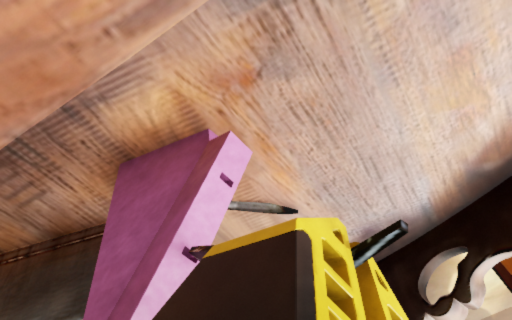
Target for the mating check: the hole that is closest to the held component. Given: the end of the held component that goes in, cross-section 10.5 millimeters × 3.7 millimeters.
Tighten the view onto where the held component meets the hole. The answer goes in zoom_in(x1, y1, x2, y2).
zoom_in(130, 200, 230, 300)
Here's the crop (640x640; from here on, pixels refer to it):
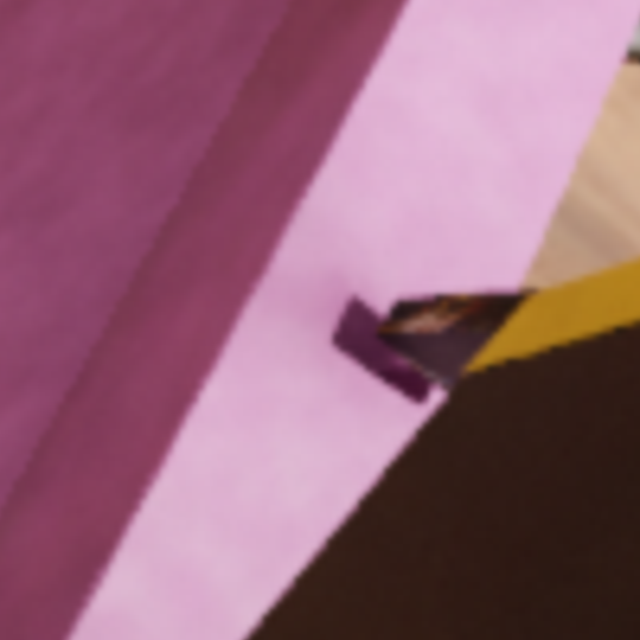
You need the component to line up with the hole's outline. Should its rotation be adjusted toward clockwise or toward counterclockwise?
It should be adjusted toward counterclockwise.
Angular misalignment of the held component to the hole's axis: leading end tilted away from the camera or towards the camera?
away
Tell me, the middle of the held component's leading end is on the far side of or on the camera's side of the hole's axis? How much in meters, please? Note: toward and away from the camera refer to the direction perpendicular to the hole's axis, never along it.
far side, 0.0006 m
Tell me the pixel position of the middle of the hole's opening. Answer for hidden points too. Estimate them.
(387, 352)
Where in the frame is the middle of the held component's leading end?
(421, 345)
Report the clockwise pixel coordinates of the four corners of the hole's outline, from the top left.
(351, 293), (446, 361), (423, 409), (327, 342)
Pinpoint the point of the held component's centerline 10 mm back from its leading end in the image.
(467, 350)
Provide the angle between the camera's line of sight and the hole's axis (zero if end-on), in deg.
33.5 degrees
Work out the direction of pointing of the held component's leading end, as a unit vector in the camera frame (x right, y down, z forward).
[-0.53, 0.18, 0.83]
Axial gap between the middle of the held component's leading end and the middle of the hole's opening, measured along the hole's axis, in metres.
0.0044 m
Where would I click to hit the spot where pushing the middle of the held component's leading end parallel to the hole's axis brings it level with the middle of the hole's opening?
(393, 349)
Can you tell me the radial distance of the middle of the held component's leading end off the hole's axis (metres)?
0.0006 m
